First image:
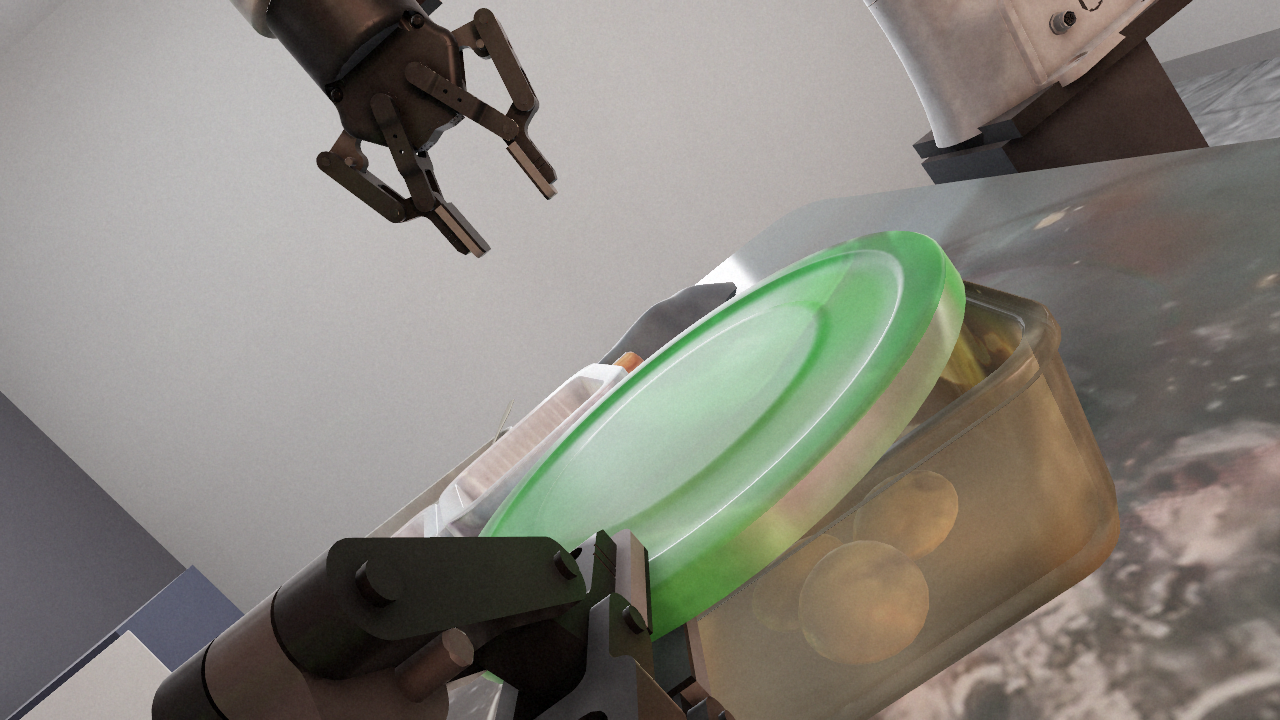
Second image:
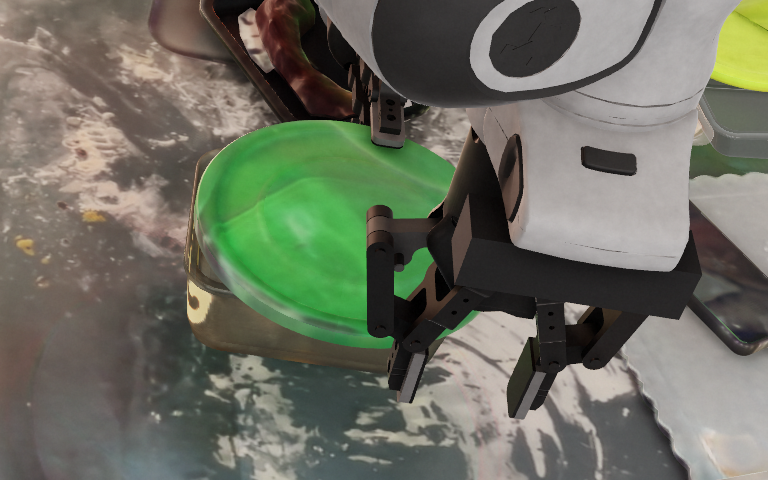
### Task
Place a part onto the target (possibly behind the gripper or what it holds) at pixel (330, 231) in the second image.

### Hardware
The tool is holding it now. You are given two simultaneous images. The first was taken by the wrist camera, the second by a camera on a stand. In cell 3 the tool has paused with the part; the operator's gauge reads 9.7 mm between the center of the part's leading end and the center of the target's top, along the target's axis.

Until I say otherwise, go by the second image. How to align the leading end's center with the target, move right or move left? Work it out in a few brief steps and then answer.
Leading end at x=349, y=232, target at x=330, y=231
Gap along the axis ≈ 9.7 mm
Pushed straight on, it lands at x=346, y=243
Its miss has a component of 18.8 px right
Scale that way ≈ 1.57 px/mm
Offset = 18.8 / 1.57 = 12.0 mm
Answer: Left
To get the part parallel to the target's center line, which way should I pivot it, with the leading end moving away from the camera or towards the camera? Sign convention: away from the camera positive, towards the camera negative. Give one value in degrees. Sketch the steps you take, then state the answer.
If it were straight, the part would be seen about 48° from end-on
It's seen about 49° from end-on
Its back end leans 49 - 48 = 1° away from the camera, so its leading end points towards the camera
Answer: 1
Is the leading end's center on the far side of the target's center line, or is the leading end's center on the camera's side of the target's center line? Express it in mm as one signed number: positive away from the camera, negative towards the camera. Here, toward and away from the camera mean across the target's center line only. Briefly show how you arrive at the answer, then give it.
The second image: leading end at x=349, y=232, target at x=330, y=231
The first image: leading end at x=690, y=436, target at x=735, y=447
Let g be the gap along the axis, d the offset away from the second image's camera, and s the offset to the right in the second image
s ≈ 11.9 mm
In the second image it looks 2.9 mm out along the axis: 0.74 g + 0.67 d - 0.01 s = 2.9
In the first image it looks 12.5 mm out along the axis: 0.94 g - 0.34 d + 0.1 s = 12.5
Solving: g = 9.8 mm, d = -6.3 mm
Answer: -6.3
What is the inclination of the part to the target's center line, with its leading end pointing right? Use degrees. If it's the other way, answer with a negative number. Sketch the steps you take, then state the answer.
Leading end at x=349, y=232
10 mm back along its center line: x=352, y=220
If it were straight, that would be at x=352, y=220
The difference has a component of 0.0 px left
At about 1.6 px/mm, that's 0.0 / 1.6 = 0.0 mm
Its back end leans asin(0.0 / 10) = 0° that way
Answer: 0
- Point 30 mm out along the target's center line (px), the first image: x=679, y=378
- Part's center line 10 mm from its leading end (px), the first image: x=672, y=414
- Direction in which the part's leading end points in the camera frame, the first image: [0.62, 0.76, 0.19]
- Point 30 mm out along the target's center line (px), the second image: x=339, y=197
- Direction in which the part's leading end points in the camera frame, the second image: [-0.22, 0.72, 0.66]
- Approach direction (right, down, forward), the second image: [-0.22, 0.71, 0.67]
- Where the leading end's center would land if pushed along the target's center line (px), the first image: x=707, y=457
